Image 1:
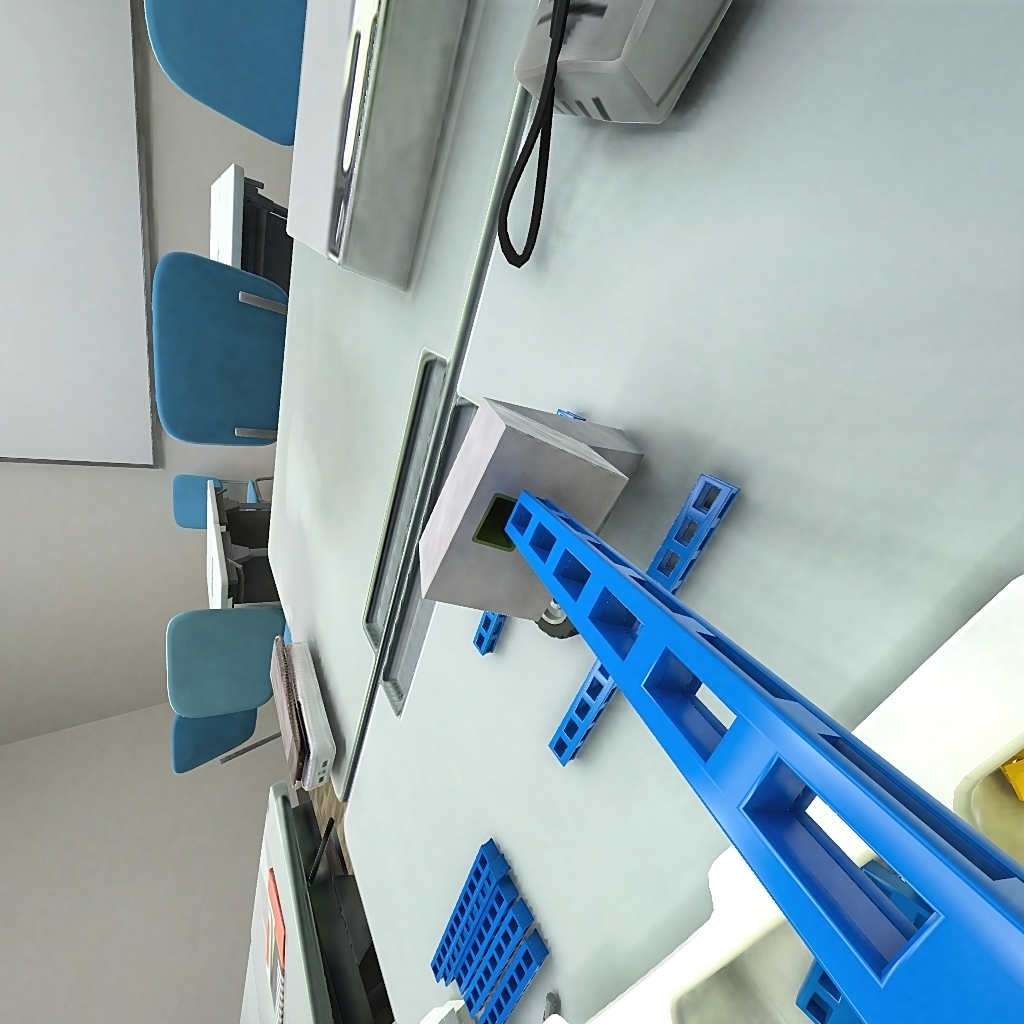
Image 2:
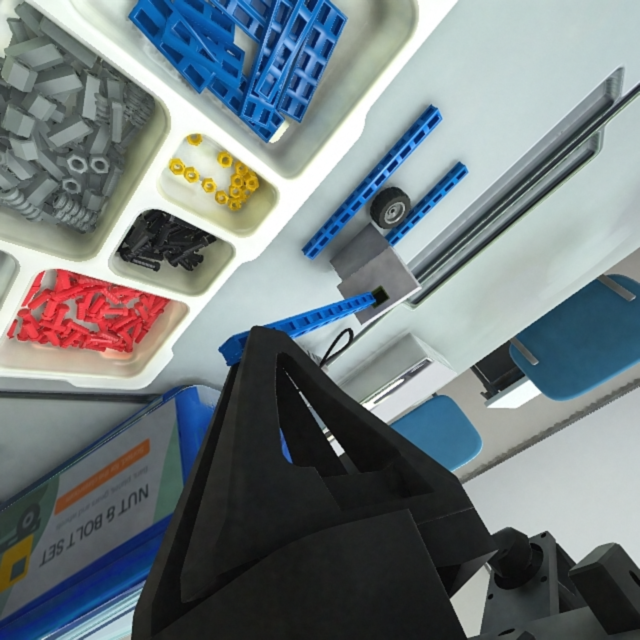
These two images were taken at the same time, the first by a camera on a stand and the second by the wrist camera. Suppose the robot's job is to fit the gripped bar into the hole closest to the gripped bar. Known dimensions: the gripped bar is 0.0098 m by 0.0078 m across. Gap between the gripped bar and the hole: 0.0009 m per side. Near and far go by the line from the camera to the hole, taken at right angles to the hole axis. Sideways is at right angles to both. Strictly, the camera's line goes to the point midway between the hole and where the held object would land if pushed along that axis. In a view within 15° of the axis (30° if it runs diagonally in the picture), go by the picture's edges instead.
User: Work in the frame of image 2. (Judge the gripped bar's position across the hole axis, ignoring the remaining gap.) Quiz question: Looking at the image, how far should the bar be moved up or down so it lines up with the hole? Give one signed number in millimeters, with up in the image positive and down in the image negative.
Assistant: +2 mm
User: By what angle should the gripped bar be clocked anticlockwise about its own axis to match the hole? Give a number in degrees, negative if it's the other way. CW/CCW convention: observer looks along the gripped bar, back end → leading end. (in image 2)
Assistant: +1
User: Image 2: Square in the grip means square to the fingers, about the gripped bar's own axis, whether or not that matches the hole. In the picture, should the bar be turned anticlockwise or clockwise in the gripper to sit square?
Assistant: anticlockwise
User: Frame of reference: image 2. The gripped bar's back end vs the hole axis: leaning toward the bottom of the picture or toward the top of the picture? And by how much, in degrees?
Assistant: Down, 7°
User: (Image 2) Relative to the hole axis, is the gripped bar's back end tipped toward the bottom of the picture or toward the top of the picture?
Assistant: Down
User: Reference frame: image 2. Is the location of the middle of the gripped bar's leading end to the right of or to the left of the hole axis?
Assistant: Left
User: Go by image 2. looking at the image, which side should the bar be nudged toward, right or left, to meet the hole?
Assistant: right
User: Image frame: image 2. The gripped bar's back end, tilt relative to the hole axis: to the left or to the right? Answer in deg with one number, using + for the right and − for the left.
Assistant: -7
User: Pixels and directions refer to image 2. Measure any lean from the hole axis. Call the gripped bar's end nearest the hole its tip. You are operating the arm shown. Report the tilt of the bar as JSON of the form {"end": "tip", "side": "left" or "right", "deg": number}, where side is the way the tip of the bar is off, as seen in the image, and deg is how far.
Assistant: {"end": "tip", "side": "right", "deg": 7}
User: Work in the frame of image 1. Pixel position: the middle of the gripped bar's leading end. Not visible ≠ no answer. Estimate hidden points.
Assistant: [528, 515]
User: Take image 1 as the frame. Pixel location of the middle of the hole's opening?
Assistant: [504, 523]
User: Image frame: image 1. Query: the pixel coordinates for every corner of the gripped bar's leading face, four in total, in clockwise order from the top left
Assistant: [522, 488], [552, 500], [533, 540], [503, 529]
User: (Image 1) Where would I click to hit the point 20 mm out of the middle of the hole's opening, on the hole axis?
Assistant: [528, 578]
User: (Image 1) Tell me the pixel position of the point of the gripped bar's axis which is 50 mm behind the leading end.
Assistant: [694, 685]
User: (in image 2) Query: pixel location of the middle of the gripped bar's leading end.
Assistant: [367, 299]
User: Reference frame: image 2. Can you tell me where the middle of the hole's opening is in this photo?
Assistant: [377, 297]
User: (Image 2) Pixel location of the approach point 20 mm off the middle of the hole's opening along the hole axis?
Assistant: [370, 297]
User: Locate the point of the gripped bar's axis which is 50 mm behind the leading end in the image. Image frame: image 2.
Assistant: [334, 312]
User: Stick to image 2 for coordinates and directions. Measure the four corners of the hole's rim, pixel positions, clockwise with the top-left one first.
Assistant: [367, 296], [380, 286], [388, 298], [374, 307]
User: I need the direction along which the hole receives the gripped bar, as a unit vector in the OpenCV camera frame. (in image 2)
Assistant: [0.40, -0.07, 0.92]
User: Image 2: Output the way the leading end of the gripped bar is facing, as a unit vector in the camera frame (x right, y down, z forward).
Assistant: [0.50, -0.19, 0.84]
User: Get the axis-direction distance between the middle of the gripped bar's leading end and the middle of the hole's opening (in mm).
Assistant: 5 mm
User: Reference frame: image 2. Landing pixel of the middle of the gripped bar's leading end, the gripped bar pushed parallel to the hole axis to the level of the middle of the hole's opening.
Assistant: [369, 299]
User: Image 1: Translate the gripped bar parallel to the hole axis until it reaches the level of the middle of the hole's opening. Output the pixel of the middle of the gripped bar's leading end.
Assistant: [522, 505]
